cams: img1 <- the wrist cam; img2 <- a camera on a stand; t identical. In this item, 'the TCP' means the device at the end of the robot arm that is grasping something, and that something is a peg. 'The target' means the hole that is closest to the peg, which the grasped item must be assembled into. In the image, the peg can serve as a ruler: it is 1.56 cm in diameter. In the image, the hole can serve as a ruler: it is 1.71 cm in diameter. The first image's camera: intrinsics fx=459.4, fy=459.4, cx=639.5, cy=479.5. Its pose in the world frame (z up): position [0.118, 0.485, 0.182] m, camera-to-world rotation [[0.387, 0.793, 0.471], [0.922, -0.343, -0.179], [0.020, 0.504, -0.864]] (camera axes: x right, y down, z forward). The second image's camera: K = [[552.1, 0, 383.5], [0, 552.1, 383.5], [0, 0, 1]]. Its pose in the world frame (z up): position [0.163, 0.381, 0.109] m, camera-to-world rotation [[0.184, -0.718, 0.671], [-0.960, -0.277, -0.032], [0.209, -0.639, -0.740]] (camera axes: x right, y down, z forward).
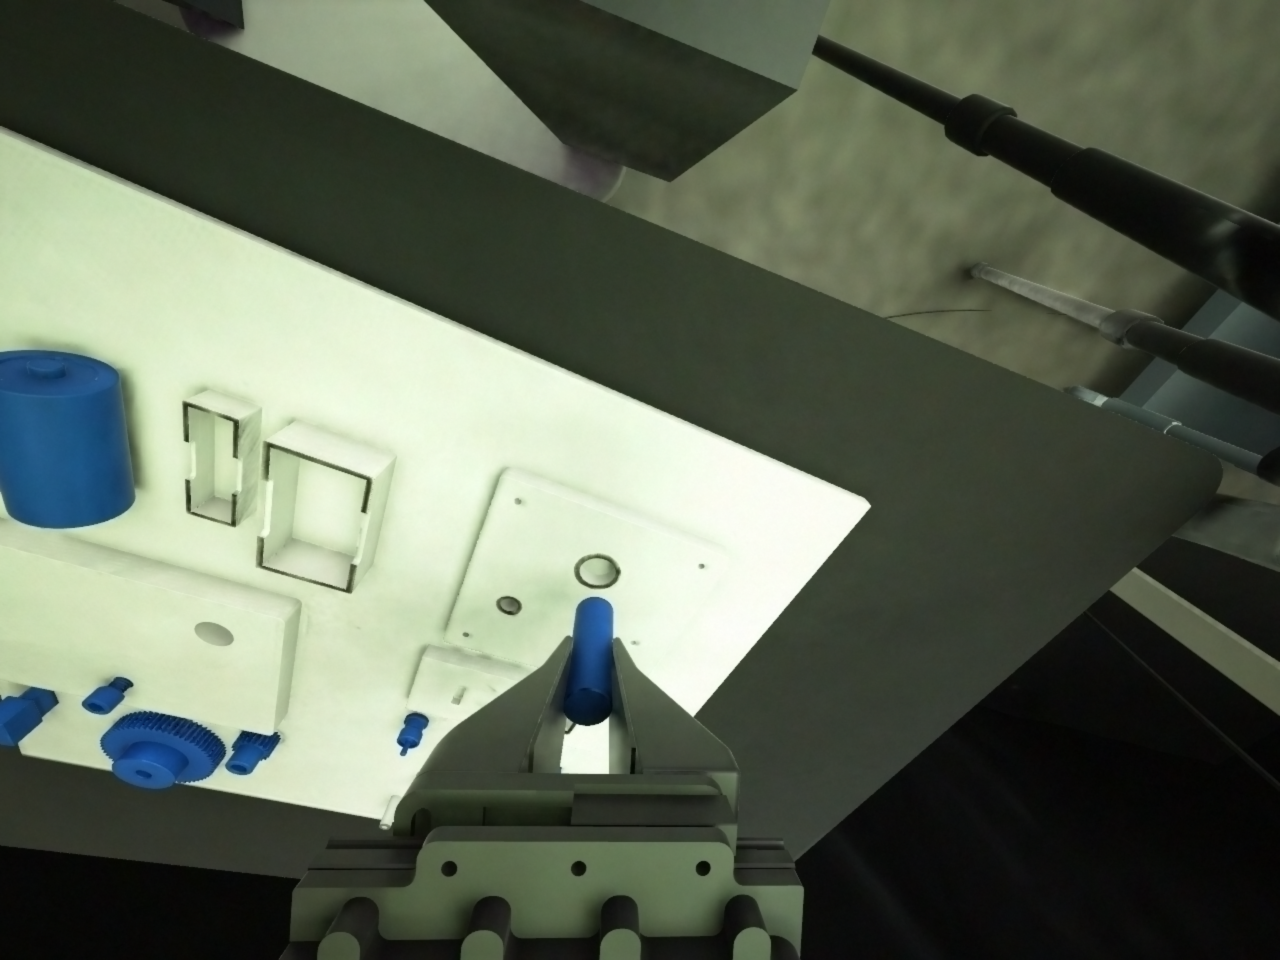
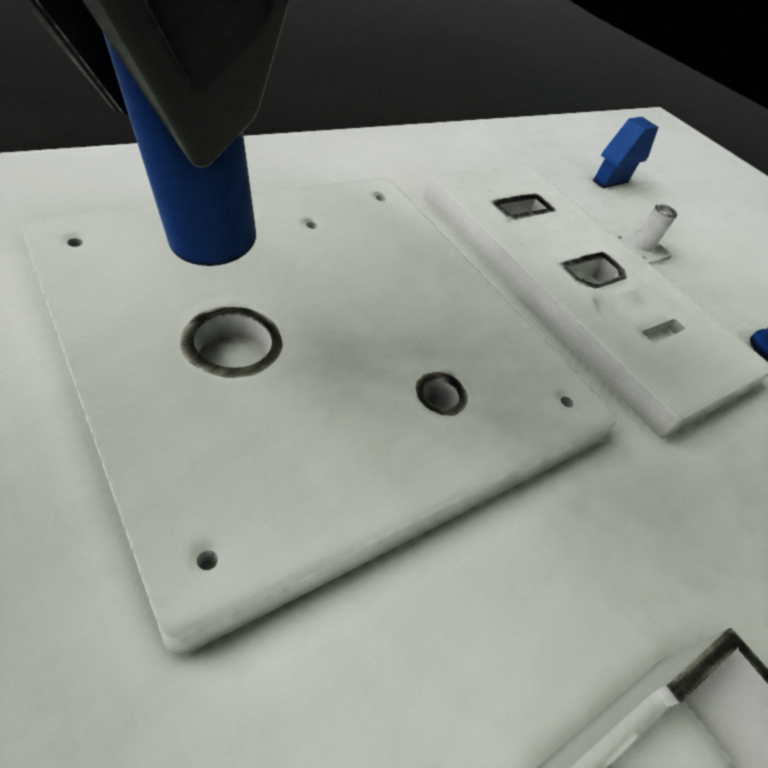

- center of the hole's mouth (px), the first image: (597, 572)
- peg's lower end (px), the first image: (594, 612)
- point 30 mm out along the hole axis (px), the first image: (593, 620)
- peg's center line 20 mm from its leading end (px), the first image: (592, 644)
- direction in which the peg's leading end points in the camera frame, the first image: [-0.05, -0.35, 0.94]
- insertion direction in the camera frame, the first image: [-0.02, -0.50, 0.86]
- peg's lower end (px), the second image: (213, 237)
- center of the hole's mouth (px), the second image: (233, 339)
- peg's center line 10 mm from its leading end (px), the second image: (203, 191)
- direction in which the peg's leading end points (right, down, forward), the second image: [-0.09, 0.55, 0.83]
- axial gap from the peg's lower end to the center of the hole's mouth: 29.6 mm
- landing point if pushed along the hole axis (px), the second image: (215, 348)
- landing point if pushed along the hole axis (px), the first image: (598, 564)

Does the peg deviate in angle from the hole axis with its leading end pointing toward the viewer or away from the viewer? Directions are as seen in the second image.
away

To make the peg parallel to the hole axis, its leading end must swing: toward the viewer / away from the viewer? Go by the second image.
toward

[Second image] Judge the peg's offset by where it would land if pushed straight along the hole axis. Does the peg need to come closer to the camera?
No.

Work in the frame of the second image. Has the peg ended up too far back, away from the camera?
No

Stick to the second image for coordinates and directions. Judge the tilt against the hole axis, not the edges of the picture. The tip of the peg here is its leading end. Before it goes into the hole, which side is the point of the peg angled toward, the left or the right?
It's angled toward the right.

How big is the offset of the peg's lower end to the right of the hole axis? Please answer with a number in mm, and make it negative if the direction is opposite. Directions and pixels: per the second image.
-3.9
